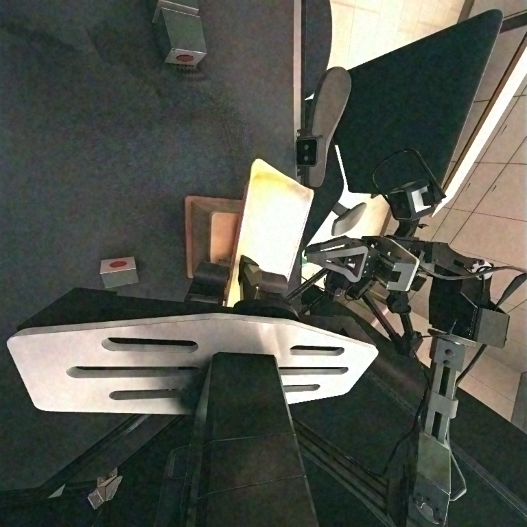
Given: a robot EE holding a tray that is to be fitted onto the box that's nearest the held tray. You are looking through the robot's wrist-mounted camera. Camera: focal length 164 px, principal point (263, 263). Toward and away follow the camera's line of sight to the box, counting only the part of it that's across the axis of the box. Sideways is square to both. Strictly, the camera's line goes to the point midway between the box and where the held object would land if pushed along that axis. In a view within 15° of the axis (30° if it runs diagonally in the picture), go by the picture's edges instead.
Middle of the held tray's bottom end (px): (266, 256)
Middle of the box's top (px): (256, 262)
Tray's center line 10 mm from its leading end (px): (271, 259)
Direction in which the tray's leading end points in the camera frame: [-0.76, -0.36, 0.54]
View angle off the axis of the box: 46.9 deg
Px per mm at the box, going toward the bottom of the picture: 0.6
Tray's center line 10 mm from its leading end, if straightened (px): (270, 259)
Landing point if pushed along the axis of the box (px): (257, 250)
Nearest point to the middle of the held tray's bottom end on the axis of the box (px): (264, 268)

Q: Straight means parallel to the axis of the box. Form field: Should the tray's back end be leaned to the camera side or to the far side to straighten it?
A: The back end should be leaned 8.2° to the camera side.

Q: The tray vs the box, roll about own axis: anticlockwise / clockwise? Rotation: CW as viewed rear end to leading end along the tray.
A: Clockwise

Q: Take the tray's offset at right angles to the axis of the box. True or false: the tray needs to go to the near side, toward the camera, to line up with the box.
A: False

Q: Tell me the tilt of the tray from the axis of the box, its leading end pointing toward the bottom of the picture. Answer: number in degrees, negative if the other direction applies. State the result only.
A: 9.7

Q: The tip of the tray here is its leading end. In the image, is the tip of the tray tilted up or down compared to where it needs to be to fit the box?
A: down

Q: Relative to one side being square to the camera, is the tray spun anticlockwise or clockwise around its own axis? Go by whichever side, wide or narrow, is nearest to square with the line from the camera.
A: Anticlockwise
